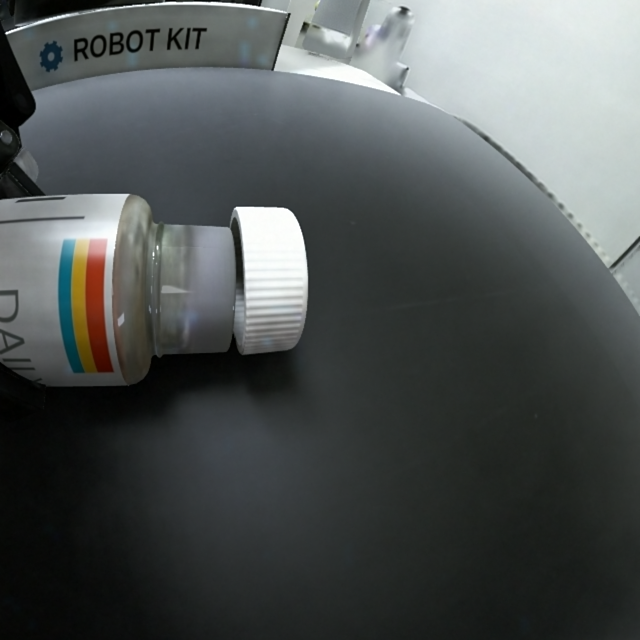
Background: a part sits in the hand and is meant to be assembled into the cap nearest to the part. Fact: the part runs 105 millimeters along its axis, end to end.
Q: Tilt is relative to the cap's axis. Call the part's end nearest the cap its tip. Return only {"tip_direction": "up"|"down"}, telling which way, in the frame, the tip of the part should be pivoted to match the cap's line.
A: {"tip_direction": "up"}

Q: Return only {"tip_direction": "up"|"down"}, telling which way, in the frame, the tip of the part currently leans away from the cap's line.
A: {"tip_direction": "down"}

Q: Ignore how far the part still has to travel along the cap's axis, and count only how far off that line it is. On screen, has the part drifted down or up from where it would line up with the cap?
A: Down

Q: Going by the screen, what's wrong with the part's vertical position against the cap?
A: It's low

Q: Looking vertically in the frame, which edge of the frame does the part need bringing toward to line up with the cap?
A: The top edge

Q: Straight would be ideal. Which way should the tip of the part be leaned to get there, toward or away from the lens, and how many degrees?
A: Toward the lens, 5.2°

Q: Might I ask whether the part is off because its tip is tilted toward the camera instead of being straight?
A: No

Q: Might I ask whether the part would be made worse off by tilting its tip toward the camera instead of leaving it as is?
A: No
